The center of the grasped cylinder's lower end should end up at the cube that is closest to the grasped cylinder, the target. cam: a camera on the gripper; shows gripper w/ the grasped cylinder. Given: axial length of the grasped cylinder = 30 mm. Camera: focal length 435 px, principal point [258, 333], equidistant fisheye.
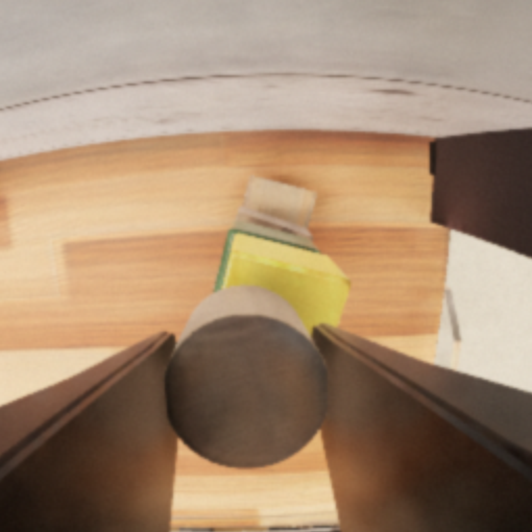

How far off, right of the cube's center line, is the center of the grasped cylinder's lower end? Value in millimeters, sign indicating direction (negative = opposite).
-8

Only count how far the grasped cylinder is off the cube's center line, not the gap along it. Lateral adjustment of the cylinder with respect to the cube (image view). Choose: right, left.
Right

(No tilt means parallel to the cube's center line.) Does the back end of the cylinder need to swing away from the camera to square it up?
Yes

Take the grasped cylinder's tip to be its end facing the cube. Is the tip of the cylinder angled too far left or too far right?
Too far left

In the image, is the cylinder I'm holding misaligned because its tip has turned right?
No

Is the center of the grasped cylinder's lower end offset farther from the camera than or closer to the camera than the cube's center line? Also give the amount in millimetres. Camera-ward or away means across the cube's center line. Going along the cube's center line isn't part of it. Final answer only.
Farther, 4 mm

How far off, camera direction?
4 mm too far from the camera.

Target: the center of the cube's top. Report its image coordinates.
[276, 324]

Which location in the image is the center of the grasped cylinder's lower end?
[244, 345]

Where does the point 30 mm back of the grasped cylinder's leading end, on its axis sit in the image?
[246, 397]

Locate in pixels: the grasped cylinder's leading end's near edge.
[239, 284]

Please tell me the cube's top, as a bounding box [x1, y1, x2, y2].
[203, 249, 353, 391]

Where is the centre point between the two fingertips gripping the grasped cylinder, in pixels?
[239, 344]

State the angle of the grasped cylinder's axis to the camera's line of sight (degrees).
17°

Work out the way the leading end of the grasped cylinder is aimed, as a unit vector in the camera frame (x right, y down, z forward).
[-0.04, -0.26, 0.96]

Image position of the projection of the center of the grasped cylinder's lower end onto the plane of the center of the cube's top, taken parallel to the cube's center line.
[244, 341]
